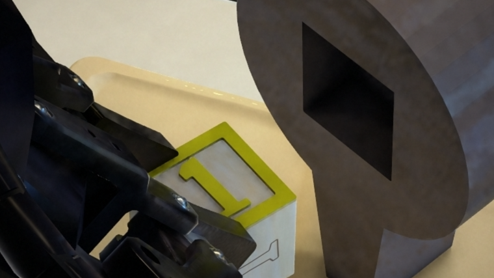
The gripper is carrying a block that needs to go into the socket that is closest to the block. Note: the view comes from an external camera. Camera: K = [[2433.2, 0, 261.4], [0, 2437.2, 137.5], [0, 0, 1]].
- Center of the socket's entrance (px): [347, 102]
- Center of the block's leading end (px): [260, 197]
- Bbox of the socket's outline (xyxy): [302, 21, 394, 181]
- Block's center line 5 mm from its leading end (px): [243, 207]
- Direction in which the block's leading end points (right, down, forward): [0.80, -0.46, 0.38]
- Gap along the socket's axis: 28 mm
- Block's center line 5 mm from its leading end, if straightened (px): [245, 209]
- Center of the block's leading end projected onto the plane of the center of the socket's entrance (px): [344, 135]
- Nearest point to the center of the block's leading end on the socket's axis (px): [261, 165]
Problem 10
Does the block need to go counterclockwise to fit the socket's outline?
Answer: Yes
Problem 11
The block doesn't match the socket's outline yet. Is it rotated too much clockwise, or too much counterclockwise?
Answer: It's rotated too much clockwise.
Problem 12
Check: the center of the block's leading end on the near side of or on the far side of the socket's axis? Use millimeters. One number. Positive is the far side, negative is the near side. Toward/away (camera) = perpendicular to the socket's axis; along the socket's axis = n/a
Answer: 12
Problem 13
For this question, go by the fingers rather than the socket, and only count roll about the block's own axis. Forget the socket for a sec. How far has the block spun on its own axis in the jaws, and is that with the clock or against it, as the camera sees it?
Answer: 3.2 degrees against the clock
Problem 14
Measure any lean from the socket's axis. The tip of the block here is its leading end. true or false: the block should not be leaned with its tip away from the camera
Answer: false
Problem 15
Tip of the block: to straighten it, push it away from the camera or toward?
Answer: Away
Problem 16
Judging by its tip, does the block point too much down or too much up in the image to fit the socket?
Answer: down
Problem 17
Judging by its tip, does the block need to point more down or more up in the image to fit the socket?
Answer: up
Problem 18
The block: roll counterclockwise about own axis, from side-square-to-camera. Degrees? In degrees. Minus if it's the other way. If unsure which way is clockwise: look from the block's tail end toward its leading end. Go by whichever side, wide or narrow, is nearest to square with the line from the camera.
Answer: 31.5
